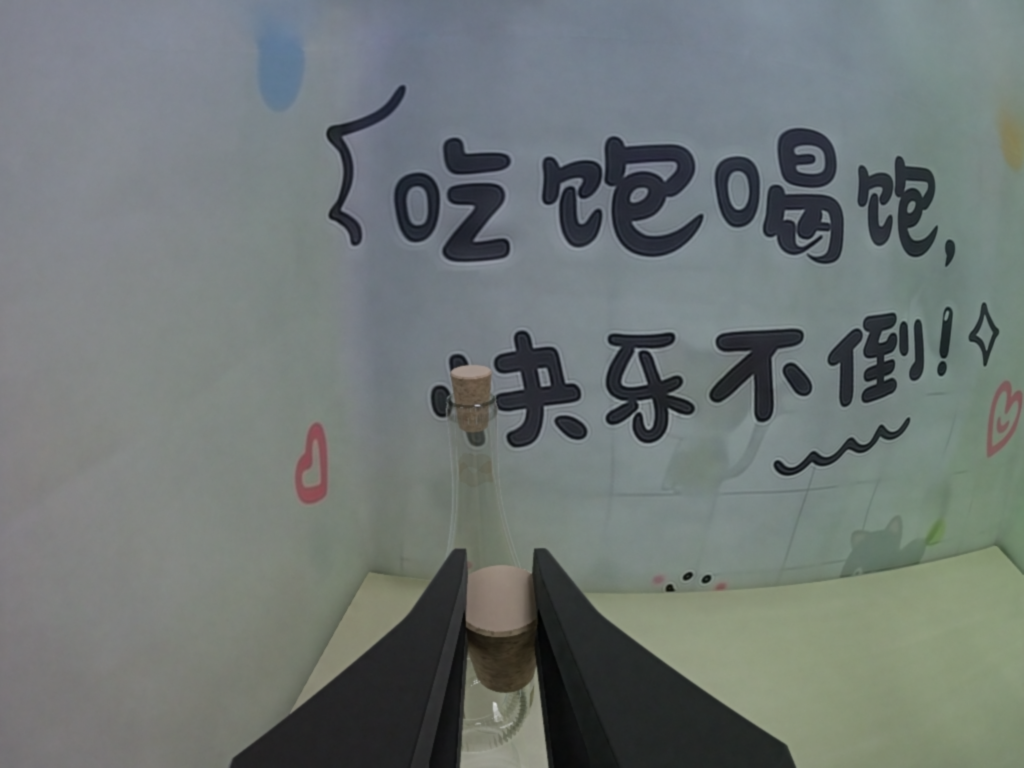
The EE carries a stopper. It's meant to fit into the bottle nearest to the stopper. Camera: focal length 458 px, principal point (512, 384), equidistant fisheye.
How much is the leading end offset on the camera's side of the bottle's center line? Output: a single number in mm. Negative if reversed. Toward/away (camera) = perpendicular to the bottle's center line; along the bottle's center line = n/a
-3.9
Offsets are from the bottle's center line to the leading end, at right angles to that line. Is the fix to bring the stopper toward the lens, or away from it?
Toward the lens, 3.9 mm.
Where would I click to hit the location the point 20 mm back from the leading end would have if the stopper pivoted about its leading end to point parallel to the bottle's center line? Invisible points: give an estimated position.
(503, 626)
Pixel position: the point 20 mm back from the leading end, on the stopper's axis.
(502, 629)
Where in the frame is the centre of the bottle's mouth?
(469, 686)
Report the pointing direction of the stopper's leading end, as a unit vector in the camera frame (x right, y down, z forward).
[0.02, 0.92, 0.38]
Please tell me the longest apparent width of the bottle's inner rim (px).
80
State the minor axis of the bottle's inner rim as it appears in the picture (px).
62
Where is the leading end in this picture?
(505, 669)
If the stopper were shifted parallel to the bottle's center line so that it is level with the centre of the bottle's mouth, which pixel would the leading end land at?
(505, 672)
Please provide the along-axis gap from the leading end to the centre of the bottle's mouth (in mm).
1.4
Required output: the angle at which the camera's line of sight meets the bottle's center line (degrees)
33.2
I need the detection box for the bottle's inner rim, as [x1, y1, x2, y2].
[429, 656, 509, 718]
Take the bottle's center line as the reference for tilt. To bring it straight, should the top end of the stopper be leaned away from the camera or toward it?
Lean it 3.0 degrees away from the camera.
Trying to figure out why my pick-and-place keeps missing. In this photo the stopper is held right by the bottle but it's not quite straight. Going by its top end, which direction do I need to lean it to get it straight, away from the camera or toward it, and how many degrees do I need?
Away from the camera, 3.0°
